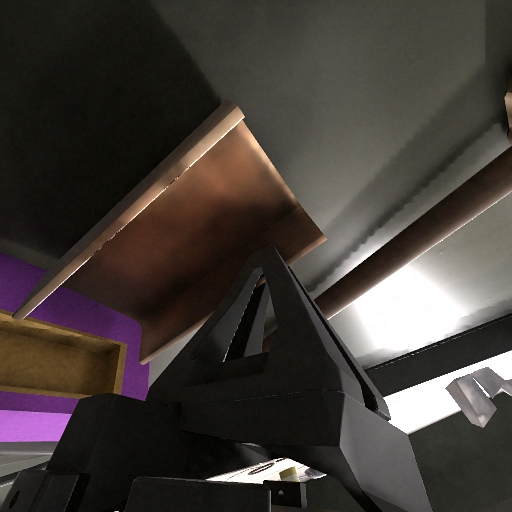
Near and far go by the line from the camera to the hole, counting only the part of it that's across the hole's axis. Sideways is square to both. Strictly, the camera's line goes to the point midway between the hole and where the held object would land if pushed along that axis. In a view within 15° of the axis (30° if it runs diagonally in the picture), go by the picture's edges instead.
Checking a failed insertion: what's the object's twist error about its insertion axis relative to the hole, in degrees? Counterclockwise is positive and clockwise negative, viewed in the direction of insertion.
-6.2°

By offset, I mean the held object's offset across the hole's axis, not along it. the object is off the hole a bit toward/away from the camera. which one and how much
away, 17.1 mm

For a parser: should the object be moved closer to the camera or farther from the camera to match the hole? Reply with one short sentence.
It should be moved closer to the camera.

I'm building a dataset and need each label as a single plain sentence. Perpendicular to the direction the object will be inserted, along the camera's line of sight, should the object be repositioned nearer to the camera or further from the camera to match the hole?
It should be repositioned nearer to the camera.
